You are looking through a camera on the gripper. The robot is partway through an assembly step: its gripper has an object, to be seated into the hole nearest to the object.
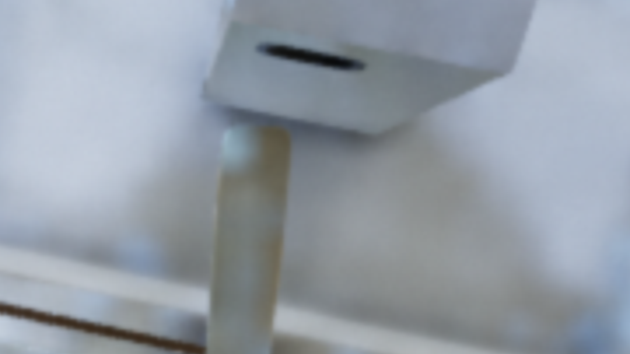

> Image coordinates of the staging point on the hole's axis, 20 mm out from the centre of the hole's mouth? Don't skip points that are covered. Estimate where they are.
(281, 164)

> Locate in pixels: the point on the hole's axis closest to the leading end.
(291, 127)

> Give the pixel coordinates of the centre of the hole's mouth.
(310, 57)

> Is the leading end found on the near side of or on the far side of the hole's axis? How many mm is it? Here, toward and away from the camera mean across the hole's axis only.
Unclear from this view: probably between 4 mm to the far side and 15 mm to the far side. A closer look or another angle would help.

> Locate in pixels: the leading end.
(258, 126)

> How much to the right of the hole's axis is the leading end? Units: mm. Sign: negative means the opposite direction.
-7

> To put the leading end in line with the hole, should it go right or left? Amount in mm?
right, 7 mm

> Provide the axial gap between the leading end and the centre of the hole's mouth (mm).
13 mm

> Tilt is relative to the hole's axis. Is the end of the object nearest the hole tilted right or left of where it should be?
left

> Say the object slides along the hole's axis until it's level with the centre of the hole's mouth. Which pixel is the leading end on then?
(275, 60)

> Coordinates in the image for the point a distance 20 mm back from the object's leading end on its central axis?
(248, 225)

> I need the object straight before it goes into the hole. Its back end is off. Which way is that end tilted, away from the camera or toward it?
Toward the camera.
